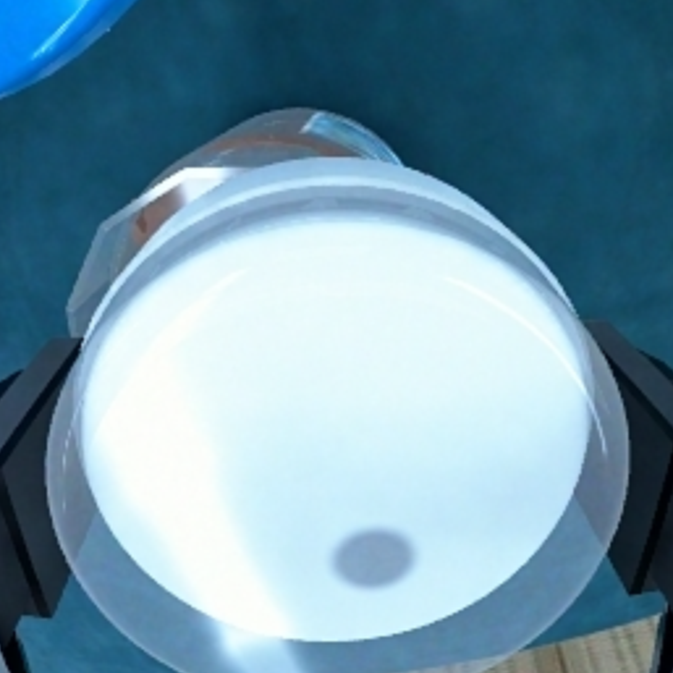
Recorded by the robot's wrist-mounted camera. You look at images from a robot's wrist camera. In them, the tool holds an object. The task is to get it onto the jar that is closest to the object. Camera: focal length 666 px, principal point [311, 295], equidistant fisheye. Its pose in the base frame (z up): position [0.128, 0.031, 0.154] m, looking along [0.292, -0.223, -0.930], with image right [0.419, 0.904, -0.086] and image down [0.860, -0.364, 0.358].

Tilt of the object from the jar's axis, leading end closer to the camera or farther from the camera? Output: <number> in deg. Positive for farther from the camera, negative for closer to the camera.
+2
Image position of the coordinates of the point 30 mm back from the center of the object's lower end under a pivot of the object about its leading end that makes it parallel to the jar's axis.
[316, 523]
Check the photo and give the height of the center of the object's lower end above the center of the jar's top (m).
0.0050 m
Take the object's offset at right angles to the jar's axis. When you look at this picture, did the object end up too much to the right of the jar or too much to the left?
right
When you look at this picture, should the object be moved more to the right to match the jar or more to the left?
left
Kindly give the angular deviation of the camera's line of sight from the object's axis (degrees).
28°
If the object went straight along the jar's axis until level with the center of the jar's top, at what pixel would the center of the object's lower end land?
[334, 374]
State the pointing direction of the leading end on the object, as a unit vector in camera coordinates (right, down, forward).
[-0.01, -0.34, 0.94]
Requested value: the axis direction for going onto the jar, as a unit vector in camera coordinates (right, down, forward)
[0.09, -0.36, 0.93]
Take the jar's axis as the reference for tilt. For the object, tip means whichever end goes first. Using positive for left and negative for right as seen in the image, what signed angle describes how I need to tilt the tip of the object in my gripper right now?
-5°
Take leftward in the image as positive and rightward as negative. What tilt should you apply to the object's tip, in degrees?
-5°
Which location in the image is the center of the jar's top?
[250, 360]
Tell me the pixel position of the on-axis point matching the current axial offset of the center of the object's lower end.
[244, 375]
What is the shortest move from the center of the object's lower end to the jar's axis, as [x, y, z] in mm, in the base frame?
[-7.2, -11.0, 0.0]
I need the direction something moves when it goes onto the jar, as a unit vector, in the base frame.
[0.00, 0.00, -1.00]
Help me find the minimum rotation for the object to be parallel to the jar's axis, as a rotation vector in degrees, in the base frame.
[5, -1, 0]
